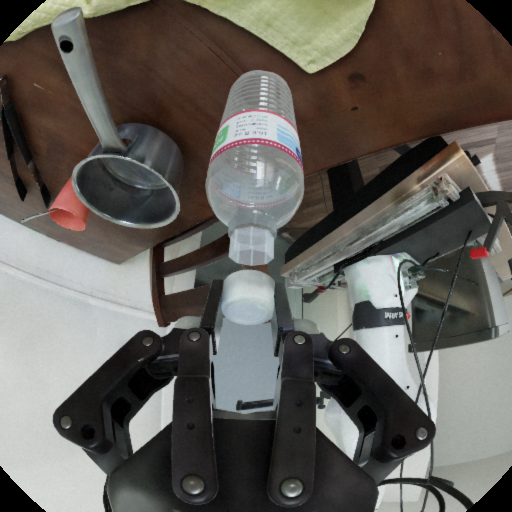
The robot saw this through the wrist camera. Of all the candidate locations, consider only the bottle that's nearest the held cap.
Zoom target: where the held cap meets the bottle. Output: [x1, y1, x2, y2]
[180, 210, 290, 320]
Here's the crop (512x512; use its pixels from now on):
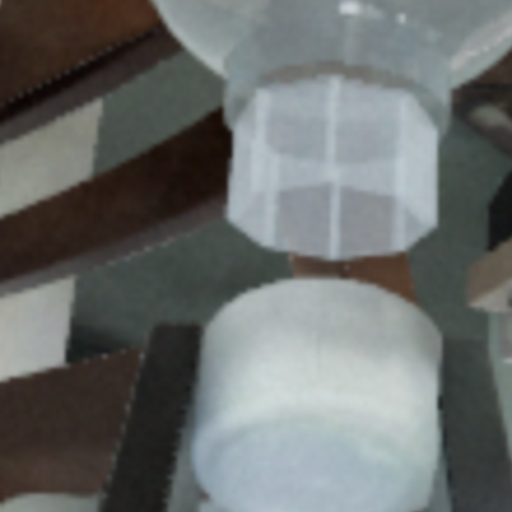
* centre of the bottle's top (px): (329, 222)
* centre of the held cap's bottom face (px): (323, 360)
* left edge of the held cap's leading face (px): (200, 354)
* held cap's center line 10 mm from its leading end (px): (320, 427)
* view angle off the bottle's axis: 67°
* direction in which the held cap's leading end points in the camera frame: [0.01, -0.68, 0.73]
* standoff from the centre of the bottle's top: 14.2 mm
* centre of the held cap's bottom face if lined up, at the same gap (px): (323, 338)
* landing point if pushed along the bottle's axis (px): (328, 251)
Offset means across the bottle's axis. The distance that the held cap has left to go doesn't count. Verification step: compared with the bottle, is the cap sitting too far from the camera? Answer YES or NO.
YES
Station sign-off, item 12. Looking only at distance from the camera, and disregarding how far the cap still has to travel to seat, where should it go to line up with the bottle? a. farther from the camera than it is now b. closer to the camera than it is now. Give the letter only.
b
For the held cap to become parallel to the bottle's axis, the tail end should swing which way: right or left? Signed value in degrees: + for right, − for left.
-1
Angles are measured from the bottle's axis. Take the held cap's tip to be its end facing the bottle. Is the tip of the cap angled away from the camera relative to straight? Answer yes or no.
yes
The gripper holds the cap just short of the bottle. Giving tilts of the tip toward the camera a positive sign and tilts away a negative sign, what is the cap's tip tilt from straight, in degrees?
-23°
